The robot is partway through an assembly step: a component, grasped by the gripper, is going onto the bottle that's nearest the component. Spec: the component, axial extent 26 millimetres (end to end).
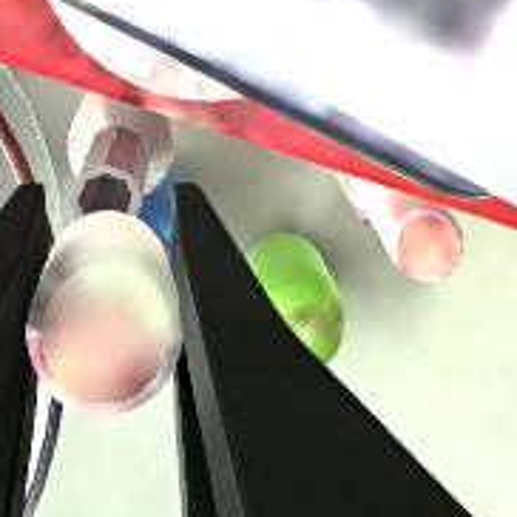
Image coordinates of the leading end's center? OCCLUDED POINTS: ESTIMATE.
[107, 275]

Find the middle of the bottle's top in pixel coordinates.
[105, 201]

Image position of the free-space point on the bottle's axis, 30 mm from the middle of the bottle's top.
[83, 285]

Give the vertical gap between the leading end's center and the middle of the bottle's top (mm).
32

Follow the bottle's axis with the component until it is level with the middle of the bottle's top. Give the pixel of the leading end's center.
[126, 187]

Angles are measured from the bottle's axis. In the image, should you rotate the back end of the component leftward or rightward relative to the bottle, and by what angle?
Leftward, 2°

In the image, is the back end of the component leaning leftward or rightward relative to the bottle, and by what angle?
Rightward, 2°

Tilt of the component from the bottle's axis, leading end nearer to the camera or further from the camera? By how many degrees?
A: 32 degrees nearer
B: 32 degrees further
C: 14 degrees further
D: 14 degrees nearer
C

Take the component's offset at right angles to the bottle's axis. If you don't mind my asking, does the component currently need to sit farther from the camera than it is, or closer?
farther

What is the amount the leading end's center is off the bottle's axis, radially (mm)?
4

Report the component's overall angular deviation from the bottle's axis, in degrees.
15
